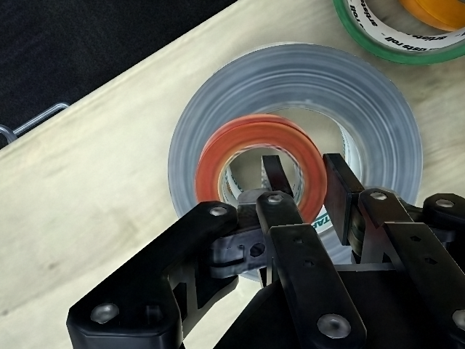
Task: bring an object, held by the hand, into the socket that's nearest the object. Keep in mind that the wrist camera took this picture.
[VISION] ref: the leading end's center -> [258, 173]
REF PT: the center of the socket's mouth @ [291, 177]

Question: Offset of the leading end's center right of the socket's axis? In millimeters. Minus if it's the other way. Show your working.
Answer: Leading end at [258, 173], socket at [291, 177]
Gap along the axis ≈ 38.6 mm
Pushed straight in, it lands at [258, 149]
Its miss has a component of 28.9 px left
Scale that way ≈ 1.85 px/mm
Offset = 28.9 / 1.85 = 15.6 mm
Answer: -15.6

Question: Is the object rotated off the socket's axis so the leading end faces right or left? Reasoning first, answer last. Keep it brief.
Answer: Leading end at [258, 173]
10 mm back along its center line: [260, 179]
If it were straight, that would be at [258, 181]
The difference has a component of 2.0 px right
At about 2.36 px/mm, that's 2.0 / 2.36 = 0.8 mm
Its back end leans asin(0.8 / 10) = 5° that way, so its leading end points left
Answer: Left

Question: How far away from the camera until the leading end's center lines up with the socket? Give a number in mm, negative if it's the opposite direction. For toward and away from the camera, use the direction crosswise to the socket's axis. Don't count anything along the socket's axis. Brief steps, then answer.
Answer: Leading end at [258, 173], socket at [291, 177]
Gap along the axis ≈ 38.6 mm
Pushed straight in, it lands at [258, 149]
Its miss has a component of 31.9 px towards the camera
Scale that way ≈ 1.75 px/mm
Offset = 31.9 / 1.75 = 18.2 mm
Answer: +18.2

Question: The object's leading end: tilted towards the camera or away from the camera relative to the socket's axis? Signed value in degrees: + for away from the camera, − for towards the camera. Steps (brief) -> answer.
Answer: If it were straight, the object would be seen about 20° from end-on
It's seen about 17° from end-on
Its back end leans 20 - 17 = 3° towards the camera, so its leading end points away from the camera
Answer: +3
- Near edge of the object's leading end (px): [250, 113]
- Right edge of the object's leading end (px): [319, 164]
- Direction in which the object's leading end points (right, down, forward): [-0.01, -0.28, 0.96]
